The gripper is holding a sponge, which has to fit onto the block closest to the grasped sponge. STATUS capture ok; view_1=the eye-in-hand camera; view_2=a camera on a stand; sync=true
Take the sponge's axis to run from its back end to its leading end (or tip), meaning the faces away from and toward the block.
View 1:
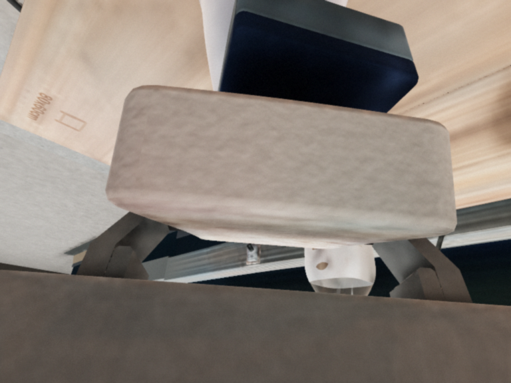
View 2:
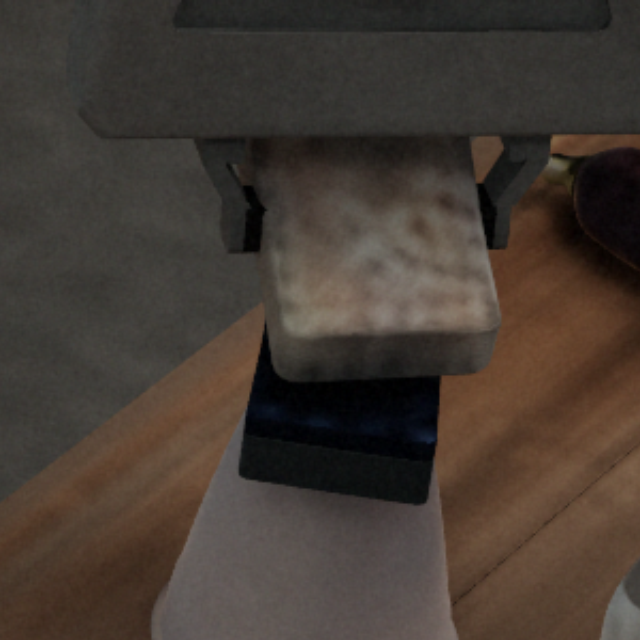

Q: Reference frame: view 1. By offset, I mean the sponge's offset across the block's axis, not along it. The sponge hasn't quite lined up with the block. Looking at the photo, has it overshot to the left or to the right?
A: It has overshot to the right.
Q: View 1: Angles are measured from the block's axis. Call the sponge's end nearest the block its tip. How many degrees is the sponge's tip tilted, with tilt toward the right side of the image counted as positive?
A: 2°
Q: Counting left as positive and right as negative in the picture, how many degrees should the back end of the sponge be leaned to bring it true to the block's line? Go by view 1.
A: -2°
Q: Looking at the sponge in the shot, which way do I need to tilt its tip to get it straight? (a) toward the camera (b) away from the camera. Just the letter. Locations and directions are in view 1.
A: b
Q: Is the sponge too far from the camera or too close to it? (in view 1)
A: Too close to the camera, by 17.5 mm.
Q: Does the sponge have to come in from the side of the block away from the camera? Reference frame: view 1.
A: No
